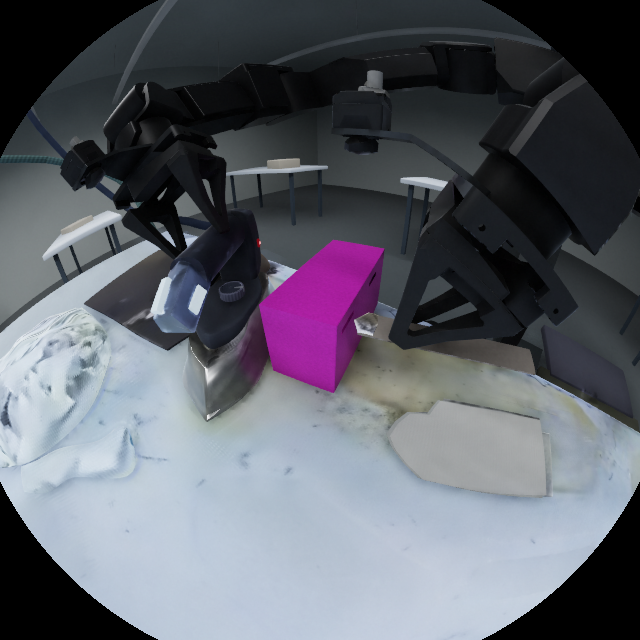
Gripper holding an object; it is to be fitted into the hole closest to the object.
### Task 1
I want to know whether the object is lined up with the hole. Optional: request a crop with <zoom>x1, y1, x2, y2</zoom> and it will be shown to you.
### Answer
<zoom>290, 230, 470, 410</zoom>
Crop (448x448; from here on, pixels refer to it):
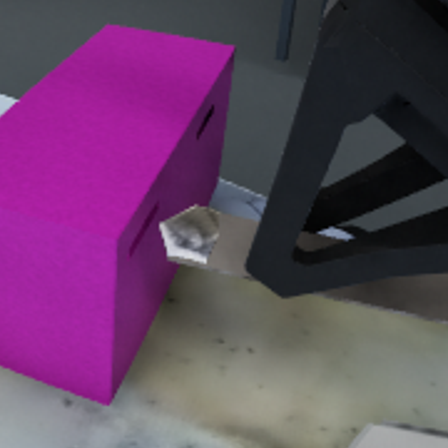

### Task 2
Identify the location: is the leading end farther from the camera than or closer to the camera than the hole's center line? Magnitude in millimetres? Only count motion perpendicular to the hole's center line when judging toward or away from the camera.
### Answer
Unclear from this view: somewhere between 8.0 mm closer and 6.0 mm farther. A closer look or another angle would help.

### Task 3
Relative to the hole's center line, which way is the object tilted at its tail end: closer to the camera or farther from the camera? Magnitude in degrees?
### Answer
closer, 2 degrees

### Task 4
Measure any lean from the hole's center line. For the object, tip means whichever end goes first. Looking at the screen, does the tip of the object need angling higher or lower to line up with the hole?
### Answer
Higher

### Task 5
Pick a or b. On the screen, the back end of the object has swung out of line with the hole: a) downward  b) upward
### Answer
b
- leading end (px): (159, 226)
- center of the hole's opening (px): (144, 228)
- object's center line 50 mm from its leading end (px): (328, 264)
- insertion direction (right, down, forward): [-0.91, -0.25, 0.34]
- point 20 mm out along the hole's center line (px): (207, 245)

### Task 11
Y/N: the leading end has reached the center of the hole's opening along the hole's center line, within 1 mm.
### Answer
no
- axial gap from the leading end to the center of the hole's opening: 5.6 mm
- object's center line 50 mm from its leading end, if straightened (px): (326, 271)
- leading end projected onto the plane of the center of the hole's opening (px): (141, 221)
